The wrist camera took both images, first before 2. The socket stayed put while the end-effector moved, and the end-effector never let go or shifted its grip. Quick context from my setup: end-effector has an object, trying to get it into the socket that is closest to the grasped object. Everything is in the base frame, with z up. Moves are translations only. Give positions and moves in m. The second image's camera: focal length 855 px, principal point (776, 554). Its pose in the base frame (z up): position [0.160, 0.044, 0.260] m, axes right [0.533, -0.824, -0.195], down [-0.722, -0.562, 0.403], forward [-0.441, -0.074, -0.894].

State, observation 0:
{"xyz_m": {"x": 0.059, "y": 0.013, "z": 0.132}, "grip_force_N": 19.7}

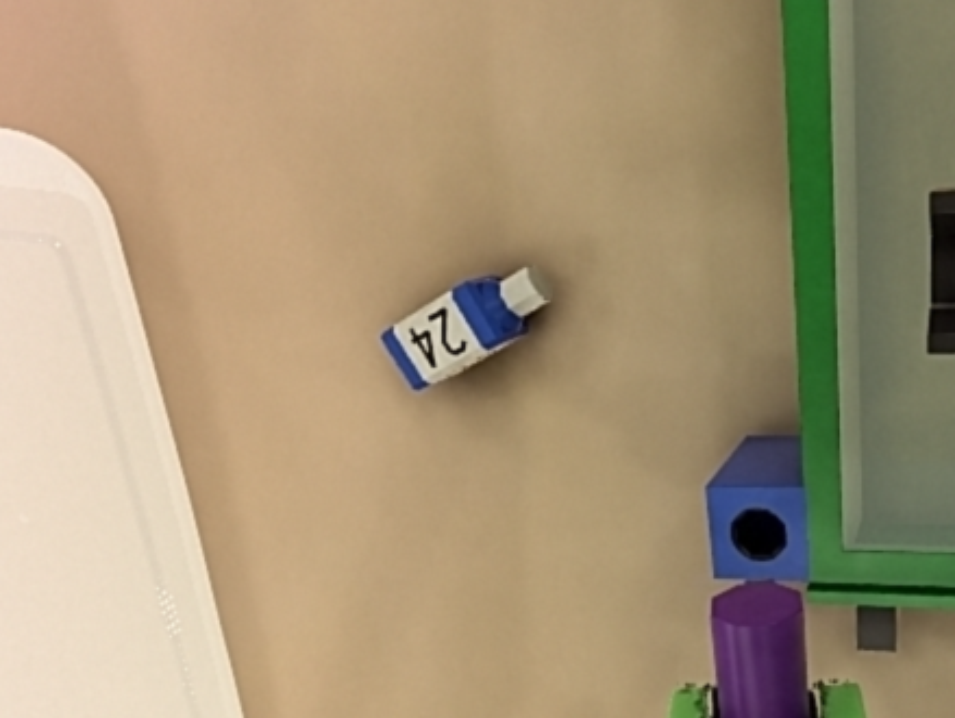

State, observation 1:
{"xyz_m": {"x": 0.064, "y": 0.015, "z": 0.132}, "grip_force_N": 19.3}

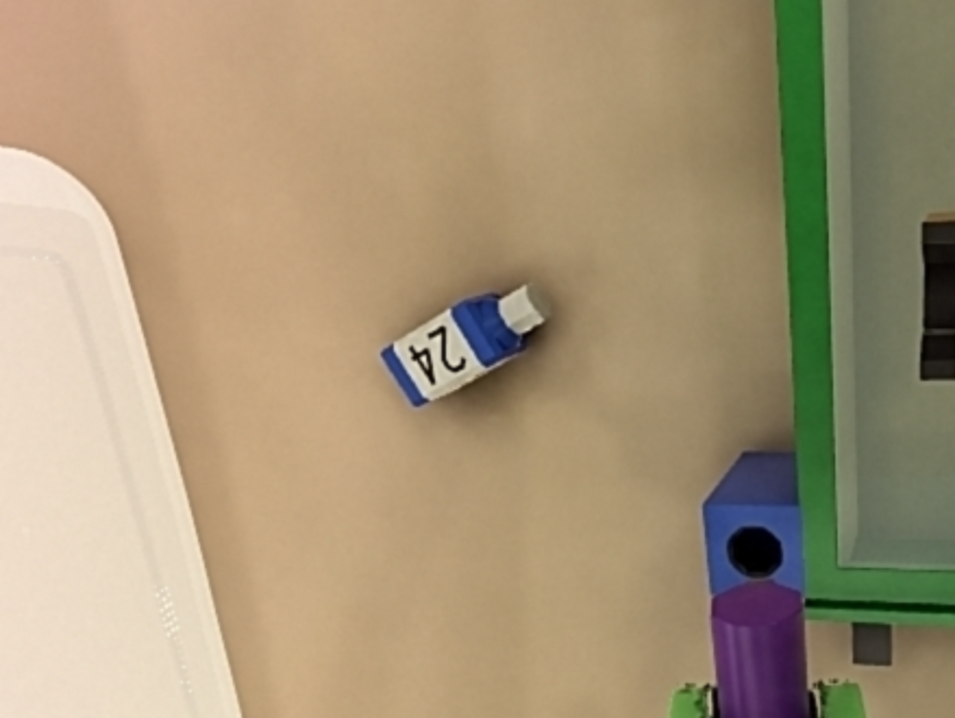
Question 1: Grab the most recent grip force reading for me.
19.3 N

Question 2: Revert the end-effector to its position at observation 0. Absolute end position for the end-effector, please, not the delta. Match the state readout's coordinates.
{"x": 0.059, "y": 0.013, "z": 0.132}

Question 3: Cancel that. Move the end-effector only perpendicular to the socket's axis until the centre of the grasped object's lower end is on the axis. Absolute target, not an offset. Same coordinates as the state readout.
{"x": 0.063, "y": 0.021, "z": 0.132}
